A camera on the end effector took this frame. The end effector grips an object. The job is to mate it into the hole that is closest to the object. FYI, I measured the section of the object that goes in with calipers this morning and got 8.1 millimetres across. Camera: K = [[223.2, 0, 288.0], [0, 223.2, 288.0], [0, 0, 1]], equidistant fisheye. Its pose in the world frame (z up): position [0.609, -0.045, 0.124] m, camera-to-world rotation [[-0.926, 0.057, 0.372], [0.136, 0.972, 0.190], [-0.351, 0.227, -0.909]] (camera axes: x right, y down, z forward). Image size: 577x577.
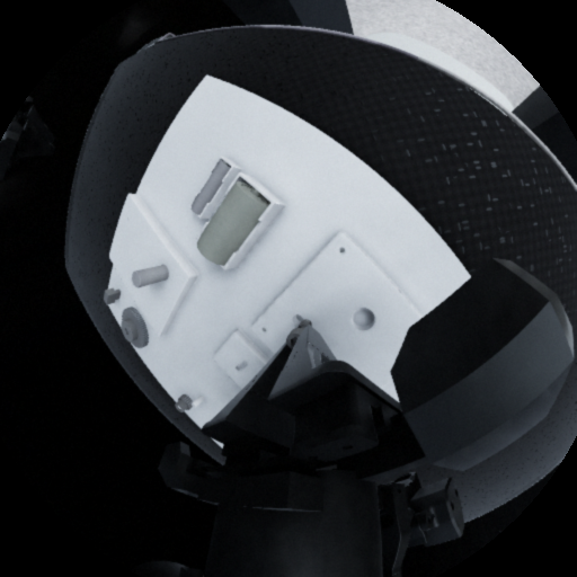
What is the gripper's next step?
Tilt the object's back end 4° to the left, pivoting on its leading end. Move the object 9.5 mm to the left and 2.3 mm toward the bottom of the picture. Then slide it straight in.
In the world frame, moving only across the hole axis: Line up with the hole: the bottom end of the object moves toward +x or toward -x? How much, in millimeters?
+x, 9.8 mm
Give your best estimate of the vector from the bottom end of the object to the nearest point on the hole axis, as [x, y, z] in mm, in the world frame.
[9.8, 0.9, 0.0]
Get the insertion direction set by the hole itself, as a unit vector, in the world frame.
[0.00, 0.00, -1.00]
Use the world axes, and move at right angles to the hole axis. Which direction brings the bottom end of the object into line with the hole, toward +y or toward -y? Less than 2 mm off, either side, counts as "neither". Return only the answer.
neither
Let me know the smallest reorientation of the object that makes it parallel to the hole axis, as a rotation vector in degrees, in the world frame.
[2, 3, 0]
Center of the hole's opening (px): (297, 320)
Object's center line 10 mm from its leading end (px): (303, 329)
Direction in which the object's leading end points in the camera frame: [0.29, -0.26, 0.92]
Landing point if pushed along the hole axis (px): (309, 319)
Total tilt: 4°
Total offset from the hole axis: 9.8 mm
